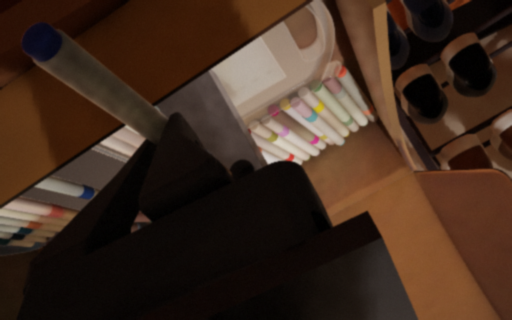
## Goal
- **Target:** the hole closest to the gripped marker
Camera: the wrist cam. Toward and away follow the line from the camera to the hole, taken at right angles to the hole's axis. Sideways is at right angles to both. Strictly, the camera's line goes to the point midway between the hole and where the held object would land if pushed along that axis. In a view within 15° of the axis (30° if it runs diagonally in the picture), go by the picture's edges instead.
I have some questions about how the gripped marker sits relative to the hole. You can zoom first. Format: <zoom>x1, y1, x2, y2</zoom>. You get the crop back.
<zoom>190, 130, 290, 230</zoom>
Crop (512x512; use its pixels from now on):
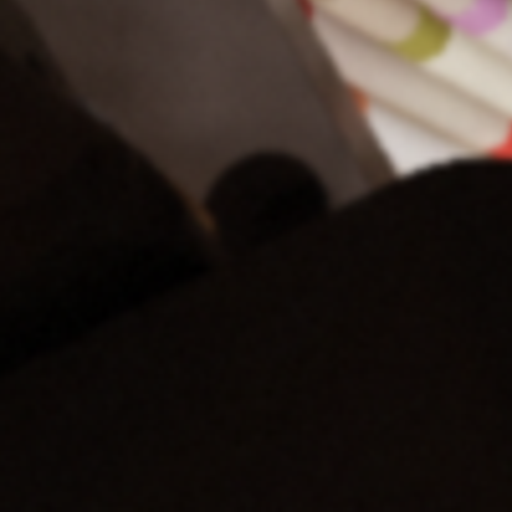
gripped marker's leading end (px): (174,246)
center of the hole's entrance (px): (263,219)
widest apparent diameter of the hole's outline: 140 px
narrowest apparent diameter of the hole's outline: 124 px
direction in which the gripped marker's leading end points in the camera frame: [0.29, 0.31, 0.91]
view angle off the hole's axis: 27 deg
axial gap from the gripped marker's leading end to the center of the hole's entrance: 20.1 mm
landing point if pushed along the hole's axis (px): (253,286)

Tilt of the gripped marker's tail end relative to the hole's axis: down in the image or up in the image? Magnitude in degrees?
Hard to tell from this view: somewhere between 30 deg up and 0 deg. I'd look again from closer, or from another side.

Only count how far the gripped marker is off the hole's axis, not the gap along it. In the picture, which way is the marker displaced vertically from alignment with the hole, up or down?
Down

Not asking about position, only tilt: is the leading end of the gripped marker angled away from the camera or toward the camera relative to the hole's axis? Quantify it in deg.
Unclear from this view: somewhere between 12 deg toward and 18 deg away. I'd look again from closer, or from another side.
